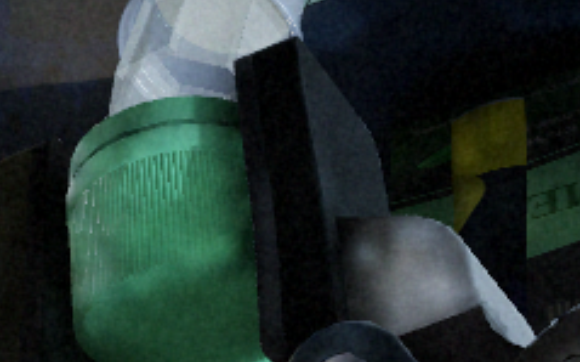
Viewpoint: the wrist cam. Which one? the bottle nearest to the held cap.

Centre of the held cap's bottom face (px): [180, 164]
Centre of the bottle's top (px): [188, 117]
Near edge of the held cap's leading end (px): [207, 94]
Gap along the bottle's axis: 9.1 mm
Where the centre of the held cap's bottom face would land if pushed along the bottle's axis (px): [193, 116]
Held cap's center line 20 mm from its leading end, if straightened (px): [143, 290]
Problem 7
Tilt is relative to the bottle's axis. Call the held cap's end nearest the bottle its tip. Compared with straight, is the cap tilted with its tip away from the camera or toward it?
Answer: It's tilted with its tip toward the camera.
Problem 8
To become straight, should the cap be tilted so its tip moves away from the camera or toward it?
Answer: It should be tilted so its tip moves away from the camera.
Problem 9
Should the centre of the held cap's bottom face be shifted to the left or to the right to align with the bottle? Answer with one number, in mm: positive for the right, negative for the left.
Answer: -0.6
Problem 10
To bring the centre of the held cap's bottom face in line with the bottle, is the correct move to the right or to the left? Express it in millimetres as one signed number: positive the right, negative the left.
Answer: -0.6
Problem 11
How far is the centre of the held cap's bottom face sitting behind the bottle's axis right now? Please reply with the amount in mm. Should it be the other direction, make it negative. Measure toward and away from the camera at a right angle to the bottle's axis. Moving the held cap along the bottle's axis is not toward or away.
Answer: -0.2
